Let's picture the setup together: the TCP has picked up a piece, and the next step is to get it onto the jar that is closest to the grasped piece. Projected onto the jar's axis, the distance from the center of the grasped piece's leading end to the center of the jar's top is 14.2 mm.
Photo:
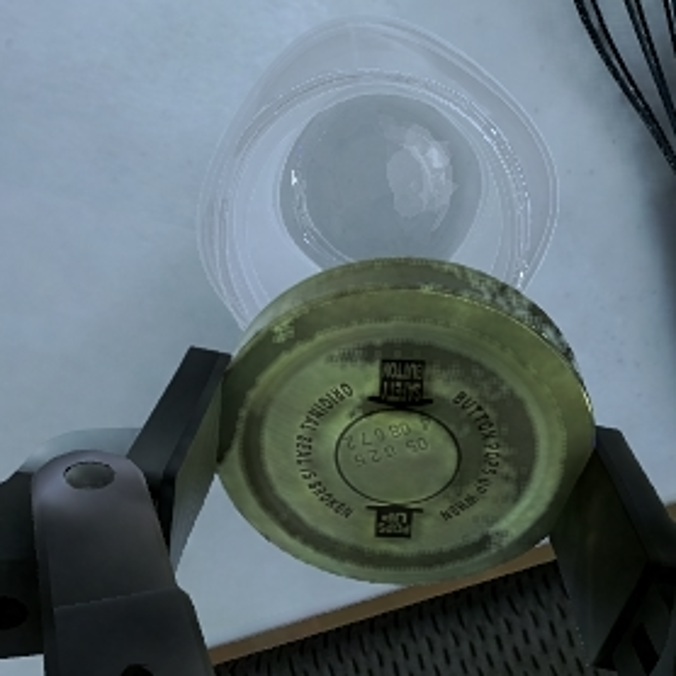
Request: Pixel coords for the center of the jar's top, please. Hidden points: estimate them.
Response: [370, 249]
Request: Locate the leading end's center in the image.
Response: [400, 424]
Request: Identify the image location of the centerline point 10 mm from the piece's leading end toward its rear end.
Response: [399, 459]
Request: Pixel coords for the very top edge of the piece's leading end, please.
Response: [403, 254]
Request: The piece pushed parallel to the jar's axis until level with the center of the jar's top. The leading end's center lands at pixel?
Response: [399, 397]
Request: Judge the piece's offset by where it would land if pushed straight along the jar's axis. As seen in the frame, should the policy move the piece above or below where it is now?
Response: Above
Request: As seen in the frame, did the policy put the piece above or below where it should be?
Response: Below
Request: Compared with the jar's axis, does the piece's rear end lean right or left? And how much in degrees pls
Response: 2° left
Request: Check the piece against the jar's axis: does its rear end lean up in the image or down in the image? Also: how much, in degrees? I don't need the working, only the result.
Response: 14° down
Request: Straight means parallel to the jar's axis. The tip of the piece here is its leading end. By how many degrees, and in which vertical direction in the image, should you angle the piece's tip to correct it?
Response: 14° down
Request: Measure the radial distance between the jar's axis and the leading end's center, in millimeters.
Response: 30.0
